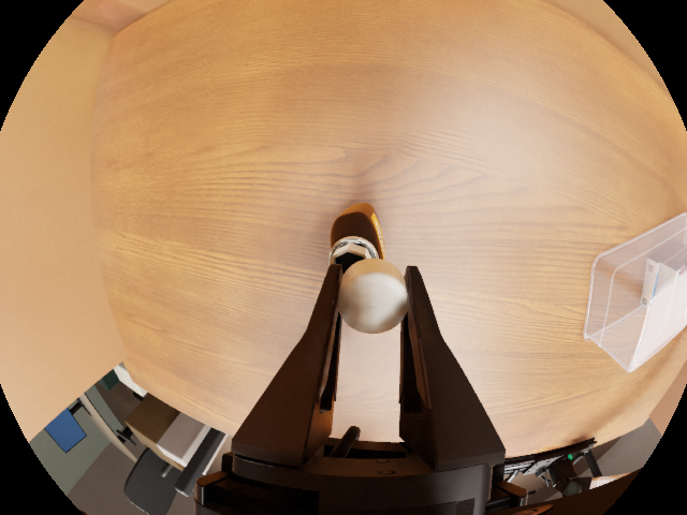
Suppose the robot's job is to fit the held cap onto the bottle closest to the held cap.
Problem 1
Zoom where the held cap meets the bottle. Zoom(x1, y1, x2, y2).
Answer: zoom(330, 180, 480, 330)
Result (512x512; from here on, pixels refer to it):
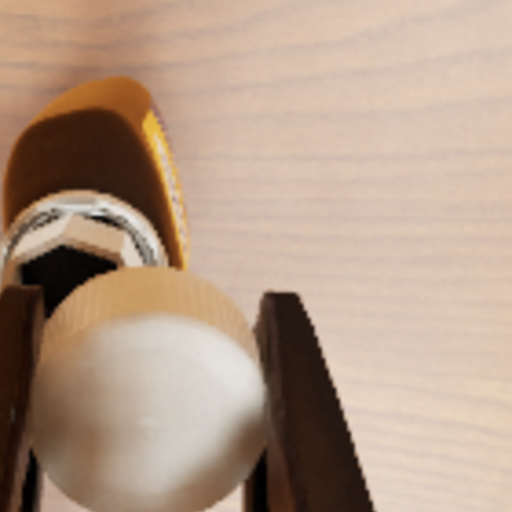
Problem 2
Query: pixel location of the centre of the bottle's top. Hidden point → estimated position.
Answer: [69, 310]
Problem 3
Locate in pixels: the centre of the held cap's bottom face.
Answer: [147, 370]
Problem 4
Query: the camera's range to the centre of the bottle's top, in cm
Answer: 13.3 cm
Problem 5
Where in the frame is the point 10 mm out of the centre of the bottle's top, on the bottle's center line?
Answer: [59, 336]
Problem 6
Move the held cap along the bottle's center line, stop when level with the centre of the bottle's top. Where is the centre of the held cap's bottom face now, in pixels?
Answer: [153, 318]
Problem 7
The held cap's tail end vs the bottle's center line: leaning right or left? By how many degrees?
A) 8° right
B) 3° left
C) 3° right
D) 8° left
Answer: C
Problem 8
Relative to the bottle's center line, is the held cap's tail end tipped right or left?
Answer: Right
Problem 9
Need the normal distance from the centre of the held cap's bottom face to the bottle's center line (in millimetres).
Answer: 13.0
